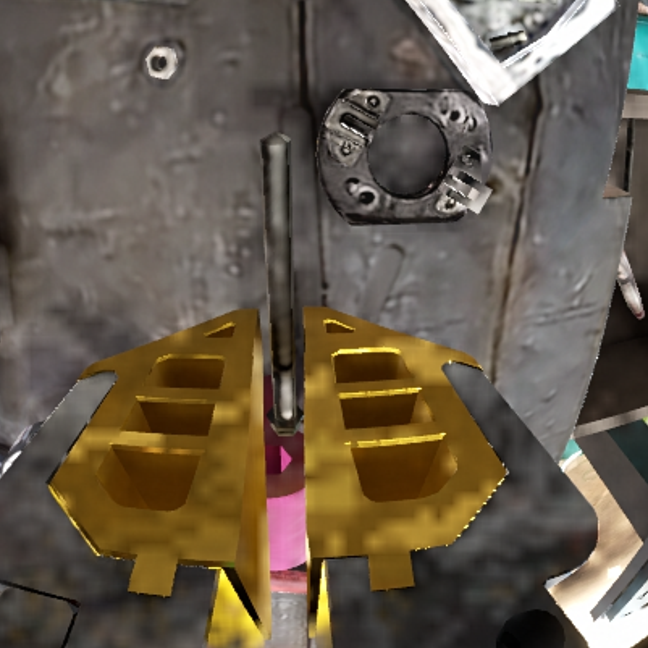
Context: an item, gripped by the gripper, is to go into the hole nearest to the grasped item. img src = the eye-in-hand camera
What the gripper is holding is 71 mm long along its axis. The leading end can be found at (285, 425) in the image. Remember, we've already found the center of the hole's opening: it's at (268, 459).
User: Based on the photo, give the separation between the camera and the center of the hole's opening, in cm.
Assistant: 12.5 cm

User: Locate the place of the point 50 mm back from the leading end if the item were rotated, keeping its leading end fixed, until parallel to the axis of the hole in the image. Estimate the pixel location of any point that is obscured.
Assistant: (280, 228)

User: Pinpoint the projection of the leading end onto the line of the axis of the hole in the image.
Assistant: (266, 430)

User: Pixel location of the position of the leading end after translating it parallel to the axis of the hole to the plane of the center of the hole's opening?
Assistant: (286, 454)

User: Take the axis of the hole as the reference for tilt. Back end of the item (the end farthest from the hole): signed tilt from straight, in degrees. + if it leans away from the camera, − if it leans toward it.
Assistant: -10°

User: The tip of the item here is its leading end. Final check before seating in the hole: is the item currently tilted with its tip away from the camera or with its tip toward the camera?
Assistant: It is tilted with its tip 10° away from the camera.

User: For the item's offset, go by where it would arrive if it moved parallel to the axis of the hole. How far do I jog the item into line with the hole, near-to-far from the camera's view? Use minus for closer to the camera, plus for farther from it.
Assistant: -1.5 mm

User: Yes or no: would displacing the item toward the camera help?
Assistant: Yes

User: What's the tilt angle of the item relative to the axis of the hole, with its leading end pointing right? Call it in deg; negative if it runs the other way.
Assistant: 1
